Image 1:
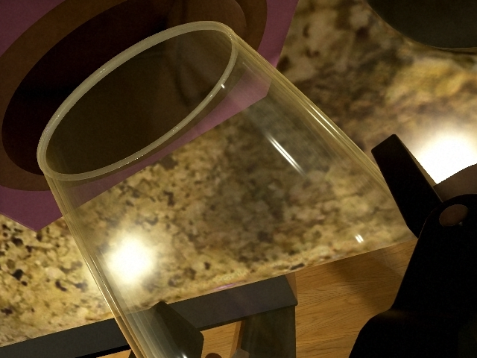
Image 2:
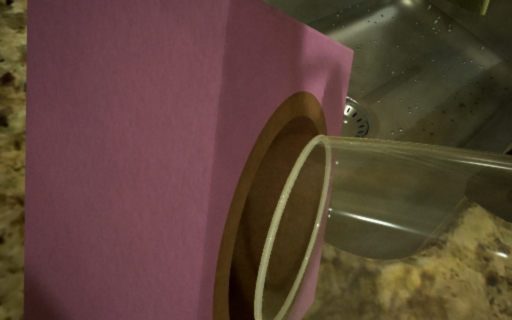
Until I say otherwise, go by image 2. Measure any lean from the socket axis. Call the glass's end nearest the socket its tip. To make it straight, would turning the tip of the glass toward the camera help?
No

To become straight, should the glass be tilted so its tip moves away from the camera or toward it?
It should be tilted so its tip moves away from the camera.

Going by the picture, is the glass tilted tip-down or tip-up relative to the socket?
tip-up

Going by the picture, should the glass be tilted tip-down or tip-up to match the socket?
tip-down
